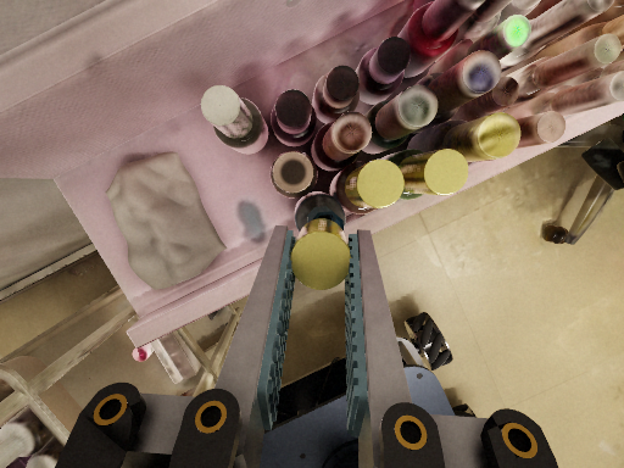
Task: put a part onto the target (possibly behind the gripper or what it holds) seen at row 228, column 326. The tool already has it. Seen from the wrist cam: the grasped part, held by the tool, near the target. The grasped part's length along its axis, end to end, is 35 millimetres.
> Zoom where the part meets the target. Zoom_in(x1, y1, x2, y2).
zoom_in(260, 170, 390, 300)
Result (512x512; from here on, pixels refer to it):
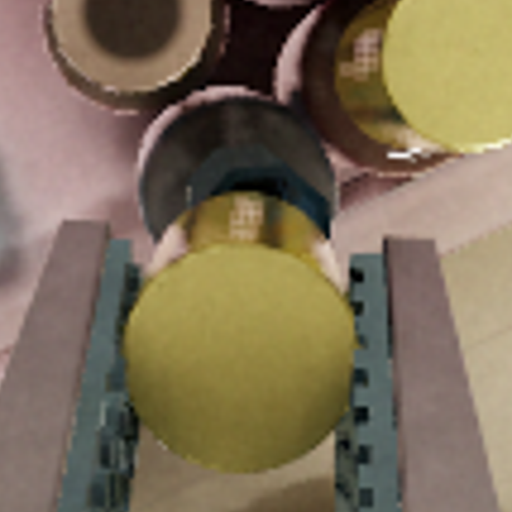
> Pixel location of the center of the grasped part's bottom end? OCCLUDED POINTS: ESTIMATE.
(243, 285)
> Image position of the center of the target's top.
(263, 233)
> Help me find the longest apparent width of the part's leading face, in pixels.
188 px
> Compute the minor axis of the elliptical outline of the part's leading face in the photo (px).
183 px
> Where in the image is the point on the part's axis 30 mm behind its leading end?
(240, 347)
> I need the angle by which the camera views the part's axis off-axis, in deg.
10.6°
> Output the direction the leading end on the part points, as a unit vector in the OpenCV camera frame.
[0.04, -0.16, 0.99]
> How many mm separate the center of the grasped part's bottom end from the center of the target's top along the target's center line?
Unclear when looking along the axis: probably 0 to 11 mm. A look from the side would help.
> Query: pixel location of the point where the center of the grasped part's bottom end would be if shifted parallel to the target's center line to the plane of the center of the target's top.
(242, 281)
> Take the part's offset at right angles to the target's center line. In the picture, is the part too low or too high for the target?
It's too low in the picture.
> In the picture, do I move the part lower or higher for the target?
Move it higher in the picture.
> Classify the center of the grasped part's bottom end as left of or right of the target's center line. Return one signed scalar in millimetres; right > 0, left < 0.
-2.4
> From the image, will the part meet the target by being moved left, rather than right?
No
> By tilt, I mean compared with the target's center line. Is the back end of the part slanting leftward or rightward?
It slants leftward.
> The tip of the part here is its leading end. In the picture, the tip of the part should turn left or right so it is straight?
left
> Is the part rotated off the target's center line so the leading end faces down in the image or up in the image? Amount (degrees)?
up, 0.3°
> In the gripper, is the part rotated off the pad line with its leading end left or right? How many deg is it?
left, 0.6°
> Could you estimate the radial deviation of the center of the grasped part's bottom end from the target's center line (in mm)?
5.9 mm
